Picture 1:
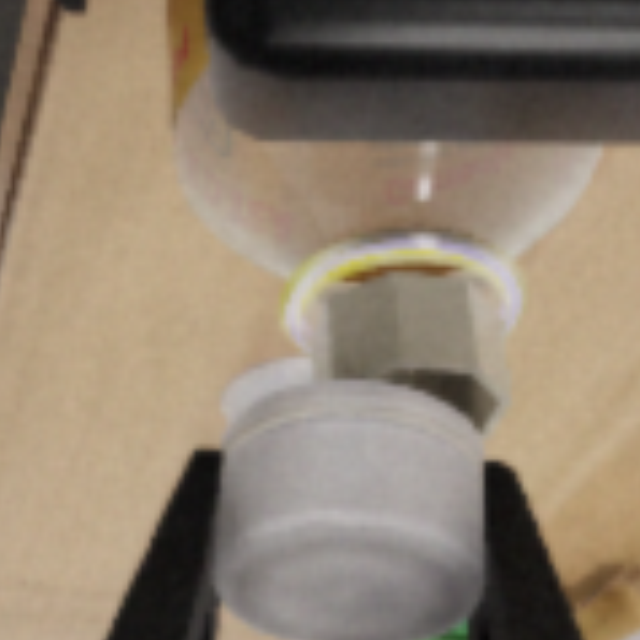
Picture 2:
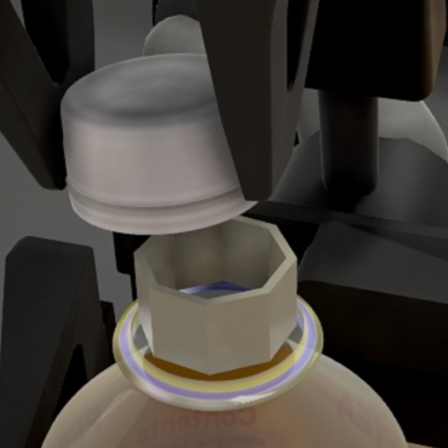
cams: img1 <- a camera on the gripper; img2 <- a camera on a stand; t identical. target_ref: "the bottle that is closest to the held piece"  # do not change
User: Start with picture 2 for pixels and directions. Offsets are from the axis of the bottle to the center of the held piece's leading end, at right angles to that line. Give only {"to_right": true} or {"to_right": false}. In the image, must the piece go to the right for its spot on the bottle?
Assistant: {"to_right": true}

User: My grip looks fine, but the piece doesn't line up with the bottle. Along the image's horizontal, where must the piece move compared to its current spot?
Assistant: To the right of it.

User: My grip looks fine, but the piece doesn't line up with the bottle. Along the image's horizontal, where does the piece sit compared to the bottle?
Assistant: To the left of it.

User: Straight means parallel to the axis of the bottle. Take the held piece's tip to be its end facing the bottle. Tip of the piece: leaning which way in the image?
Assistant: Right

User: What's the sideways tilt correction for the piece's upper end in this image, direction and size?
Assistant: Right, 3°

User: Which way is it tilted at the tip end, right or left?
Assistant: right

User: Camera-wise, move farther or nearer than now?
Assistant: Nearer

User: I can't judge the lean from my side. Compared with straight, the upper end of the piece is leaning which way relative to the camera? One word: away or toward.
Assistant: away
